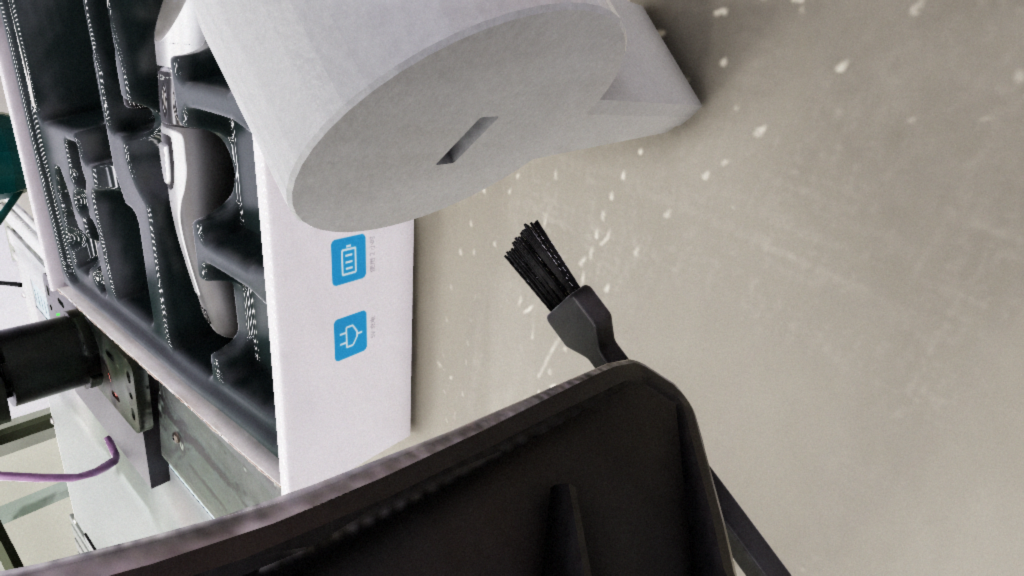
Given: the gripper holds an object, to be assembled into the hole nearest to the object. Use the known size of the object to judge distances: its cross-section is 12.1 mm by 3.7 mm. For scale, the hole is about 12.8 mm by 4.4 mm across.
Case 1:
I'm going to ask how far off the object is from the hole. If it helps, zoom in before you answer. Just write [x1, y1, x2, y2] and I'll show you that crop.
[350, 80, 760, 490]
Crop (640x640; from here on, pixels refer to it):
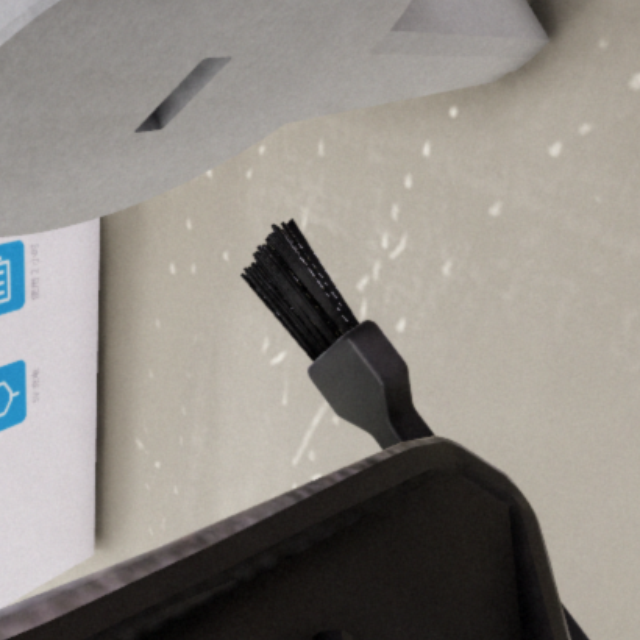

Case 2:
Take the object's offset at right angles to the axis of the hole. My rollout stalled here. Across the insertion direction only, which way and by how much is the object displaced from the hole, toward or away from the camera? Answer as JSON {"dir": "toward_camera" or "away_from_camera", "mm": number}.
{"dir": "away_from_camera", "mm": 2.7}

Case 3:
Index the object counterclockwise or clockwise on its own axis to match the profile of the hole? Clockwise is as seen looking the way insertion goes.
clockwise

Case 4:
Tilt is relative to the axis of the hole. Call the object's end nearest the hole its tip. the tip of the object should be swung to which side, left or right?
right

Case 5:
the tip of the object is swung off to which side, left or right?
left

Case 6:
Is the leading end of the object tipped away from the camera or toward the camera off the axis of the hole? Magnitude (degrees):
0°

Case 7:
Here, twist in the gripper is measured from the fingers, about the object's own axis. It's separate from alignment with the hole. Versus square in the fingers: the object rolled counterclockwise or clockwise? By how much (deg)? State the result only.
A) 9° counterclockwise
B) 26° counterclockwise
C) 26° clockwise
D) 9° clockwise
B
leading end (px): (260, 243)
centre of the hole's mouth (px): (181, 95)
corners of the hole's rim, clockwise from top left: (203, 57), (233, 56), (162, 129), (132, 133)
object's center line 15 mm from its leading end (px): (348, 361)
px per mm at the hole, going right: 9.9
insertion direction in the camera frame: [-0.47, -0.88, 0.11]
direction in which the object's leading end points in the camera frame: [-0.58, -0.80, 0.12]
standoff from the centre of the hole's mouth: 16.6 mm
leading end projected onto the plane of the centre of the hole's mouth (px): (185, 104)
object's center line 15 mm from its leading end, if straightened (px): (330, 373)
